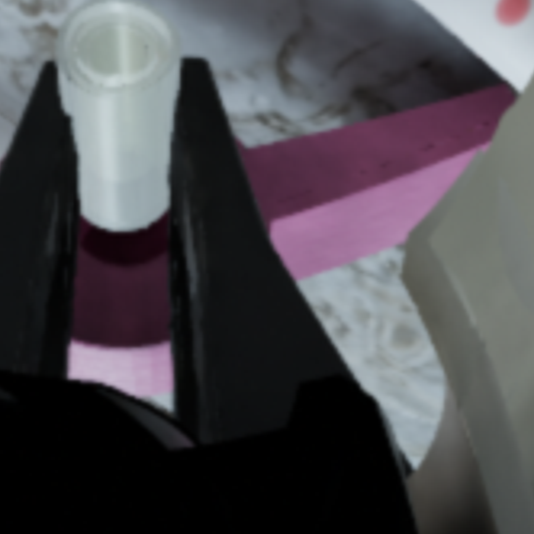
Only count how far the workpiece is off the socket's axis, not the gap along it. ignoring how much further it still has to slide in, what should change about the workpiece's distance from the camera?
make it farther
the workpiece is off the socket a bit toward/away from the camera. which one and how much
toward, 1.5 mm
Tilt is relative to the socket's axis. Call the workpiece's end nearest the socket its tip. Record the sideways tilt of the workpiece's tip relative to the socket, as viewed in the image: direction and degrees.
Left, 2°
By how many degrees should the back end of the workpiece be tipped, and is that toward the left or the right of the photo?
2°, toward the left.
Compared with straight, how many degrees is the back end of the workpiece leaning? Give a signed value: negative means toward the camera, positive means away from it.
+5°
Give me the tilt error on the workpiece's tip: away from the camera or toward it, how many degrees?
Toward the camera, 5°
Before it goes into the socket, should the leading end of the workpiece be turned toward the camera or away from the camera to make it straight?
away
